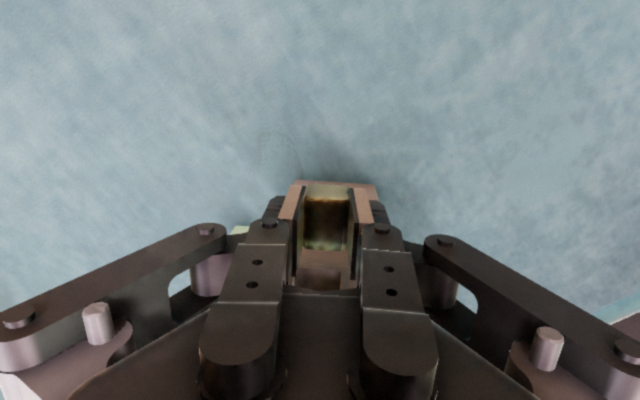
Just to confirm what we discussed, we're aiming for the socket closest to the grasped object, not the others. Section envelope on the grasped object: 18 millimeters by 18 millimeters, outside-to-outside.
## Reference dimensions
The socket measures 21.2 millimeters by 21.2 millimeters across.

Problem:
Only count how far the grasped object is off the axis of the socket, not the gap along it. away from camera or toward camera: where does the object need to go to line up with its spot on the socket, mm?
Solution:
toward camera, 5.8 mm
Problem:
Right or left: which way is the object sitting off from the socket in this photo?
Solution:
right
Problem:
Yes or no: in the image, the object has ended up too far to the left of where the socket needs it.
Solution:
No
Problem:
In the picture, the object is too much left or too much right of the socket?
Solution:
Too much right
